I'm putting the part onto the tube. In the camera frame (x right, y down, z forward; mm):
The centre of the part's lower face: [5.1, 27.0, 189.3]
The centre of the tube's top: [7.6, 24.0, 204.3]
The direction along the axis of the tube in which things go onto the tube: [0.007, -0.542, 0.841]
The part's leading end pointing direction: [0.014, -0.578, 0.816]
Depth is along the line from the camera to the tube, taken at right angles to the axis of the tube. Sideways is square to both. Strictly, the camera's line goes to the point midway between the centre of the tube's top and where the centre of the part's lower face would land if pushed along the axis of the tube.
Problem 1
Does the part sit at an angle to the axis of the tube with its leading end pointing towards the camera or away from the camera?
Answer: Towards

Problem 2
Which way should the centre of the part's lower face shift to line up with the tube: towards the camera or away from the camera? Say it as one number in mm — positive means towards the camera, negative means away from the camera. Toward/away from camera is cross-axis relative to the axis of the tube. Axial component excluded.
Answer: -5.7

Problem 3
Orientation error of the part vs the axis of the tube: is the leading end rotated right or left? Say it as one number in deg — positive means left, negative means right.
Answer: -0.5

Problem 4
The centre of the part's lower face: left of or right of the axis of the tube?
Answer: Left
